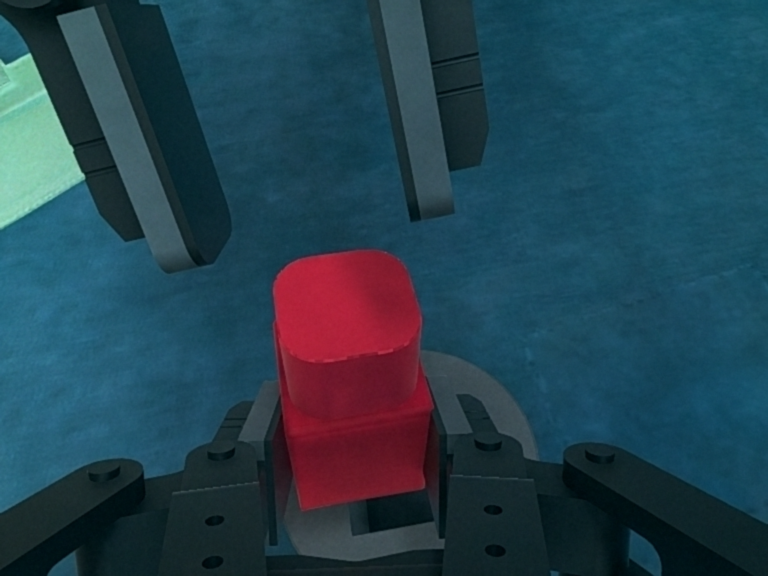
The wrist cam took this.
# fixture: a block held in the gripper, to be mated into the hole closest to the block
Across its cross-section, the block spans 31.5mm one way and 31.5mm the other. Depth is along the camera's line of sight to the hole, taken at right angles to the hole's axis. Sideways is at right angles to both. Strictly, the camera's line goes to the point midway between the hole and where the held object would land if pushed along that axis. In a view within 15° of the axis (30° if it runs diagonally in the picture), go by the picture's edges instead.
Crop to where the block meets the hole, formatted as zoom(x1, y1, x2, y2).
zoom(140, 166, 550, 576)
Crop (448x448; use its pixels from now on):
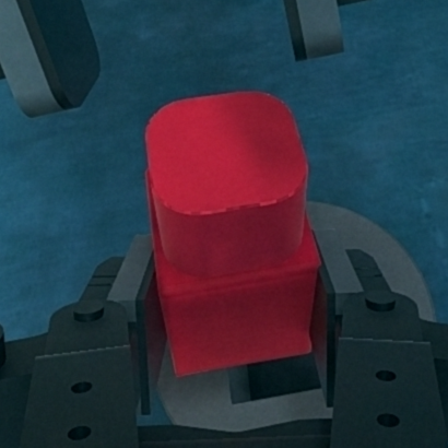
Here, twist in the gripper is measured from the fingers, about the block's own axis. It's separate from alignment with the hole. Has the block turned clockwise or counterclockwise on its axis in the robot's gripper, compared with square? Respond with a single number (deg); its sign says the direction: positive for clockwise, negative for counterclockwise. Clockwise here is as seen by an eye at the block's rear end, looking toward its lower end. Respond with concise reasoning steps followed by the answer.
Across its lower end, its midline runs from (168, 315) to (296, 293)
Square in the fingers, that would run from (168, 306) to (298, 301)
So it's rolled about 9° counterclockwise
Answer: -9
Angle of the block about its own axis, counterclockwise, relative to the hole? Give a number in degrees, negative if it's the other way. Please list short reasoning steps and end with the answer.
Across its lower end, its midline runs from (168, 315) to (296, 293)
Matched to the hole, that would run from (168, 311) to (297, 297)
So it's rolled about 4° counterclockwise
Answer: 4
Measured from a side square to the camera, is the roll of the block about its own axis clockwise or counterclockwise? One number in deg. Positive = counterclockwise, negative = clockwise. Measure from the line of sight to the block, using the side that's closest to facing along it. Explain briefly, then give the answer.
Across its lower end, its midline runs from (168, 315) to (296, 293)
Square to the camera, that would run from (168, 308) to (298, 299)
So it's rolled about 7° counterclockwise
Answer: 7
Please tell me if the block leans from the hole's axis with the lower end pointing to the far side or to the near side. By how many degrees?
Near side, 2°
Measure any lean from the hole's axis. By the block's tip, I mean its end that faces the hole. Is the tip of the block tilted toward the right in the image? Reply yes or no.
no
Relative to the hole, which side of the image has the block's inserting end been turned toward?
Left
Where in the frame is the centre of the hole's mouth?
(289, 325)
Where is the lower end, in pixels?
(233, 304)
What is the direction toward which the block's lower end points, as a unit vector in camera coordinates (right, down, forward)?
[-0.01, 0.67, 0.74]
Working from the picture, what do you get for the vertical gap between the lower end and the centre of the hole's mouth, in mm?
18.7 mm
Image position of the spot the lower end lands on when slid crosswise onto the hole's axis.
(278, 297)
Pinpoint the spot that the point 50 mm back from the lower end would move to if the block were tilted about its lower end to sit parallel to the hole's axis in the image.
(177, 202)
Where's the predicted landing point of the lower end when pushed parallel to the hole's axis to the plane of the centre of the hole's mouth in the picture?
(248, 331)
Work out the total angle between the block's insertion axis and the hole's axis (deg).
12°
